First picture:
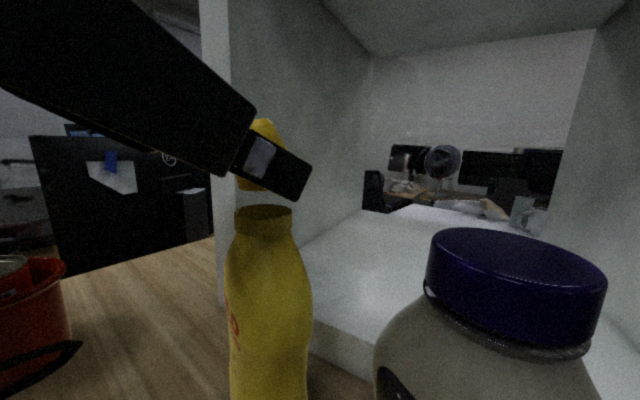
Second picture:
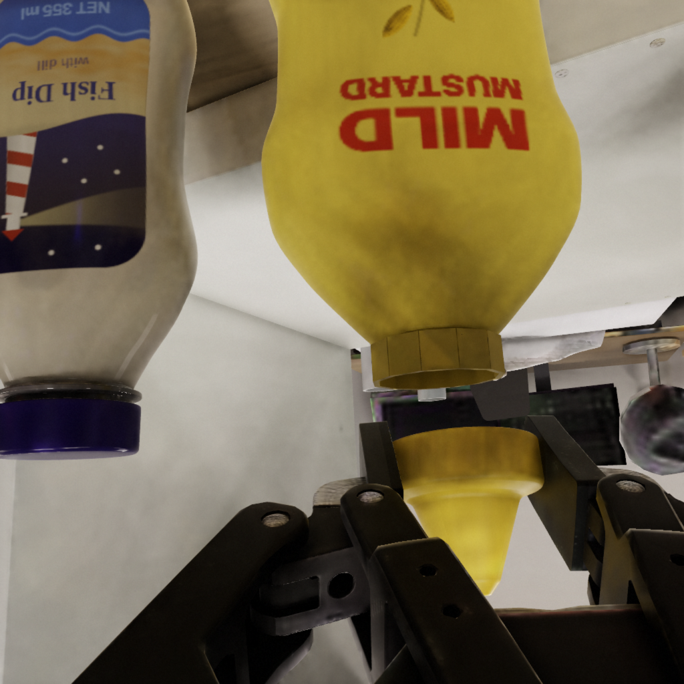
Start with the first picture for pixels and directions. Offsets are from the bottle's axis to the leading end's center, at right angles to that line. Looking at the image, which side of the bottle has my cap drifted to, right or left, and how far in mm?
Right, 4.6 mm
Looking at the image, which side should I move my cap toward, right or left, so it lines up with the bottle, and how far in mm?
Left, 4.6 mm
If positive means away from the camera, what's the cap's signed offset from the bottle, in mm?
+7.4 mm
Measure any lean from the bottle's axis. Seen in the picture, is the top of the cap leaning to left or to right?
left
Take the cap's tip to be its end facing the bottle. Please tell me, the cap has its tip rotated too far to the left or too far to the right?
Too far to the right.
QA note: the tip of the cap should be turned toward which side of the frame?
Left
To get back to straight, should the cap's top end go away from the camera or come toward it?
Away
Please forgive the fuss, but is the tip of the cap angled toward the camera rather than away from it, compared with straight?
No
